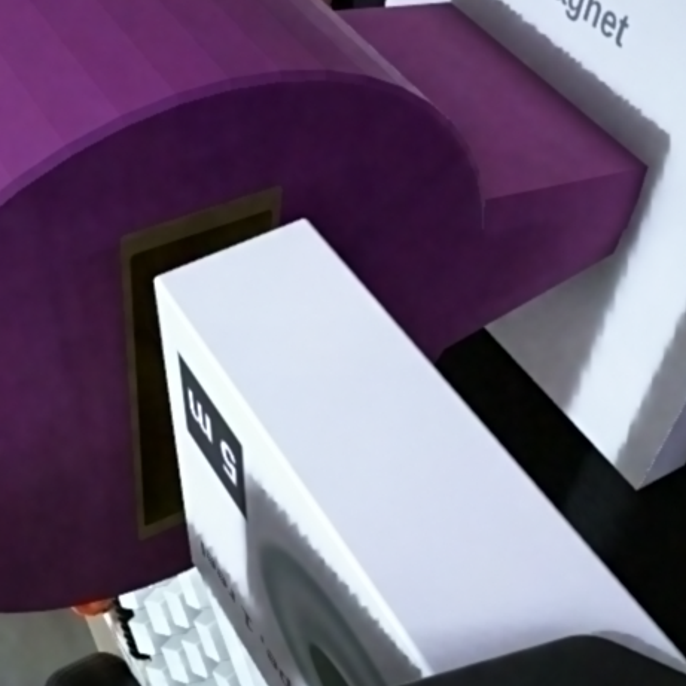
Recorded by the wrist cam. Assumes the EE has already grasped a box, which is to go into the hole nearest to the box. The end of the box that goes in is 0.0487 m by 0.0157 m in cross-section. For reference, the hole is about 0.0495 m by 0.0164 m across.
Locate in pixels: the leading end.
[238, 410]
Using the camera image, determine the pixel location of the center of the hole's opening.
[199, 387]
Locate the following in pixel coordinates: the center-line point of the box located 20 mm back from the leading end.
[339, 555]
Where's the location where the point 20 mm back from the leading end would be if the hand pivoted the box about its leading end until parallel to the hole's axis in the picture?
[340, 555]
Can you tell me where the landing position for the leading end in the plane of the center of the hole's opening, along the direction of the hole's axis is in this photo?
[187, 338]
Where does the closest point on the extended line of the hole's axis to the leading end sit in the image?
[247, 457]
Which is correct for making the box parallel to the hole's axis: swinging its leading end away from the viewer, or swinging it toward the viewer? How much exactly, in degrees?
1° toward
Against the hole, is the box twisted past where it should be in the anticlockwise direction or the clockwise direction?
anticlockwise
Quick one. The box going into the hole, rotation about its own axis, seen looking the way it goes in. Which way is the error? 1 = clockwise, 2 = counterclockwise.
2
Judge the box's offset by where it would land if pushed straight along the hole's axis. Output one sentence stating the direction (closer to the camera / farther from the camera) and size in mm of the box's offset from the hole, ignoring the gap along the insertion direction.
The box is 9.3 mm closer to the camera.
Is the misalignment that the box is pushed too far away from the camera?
No
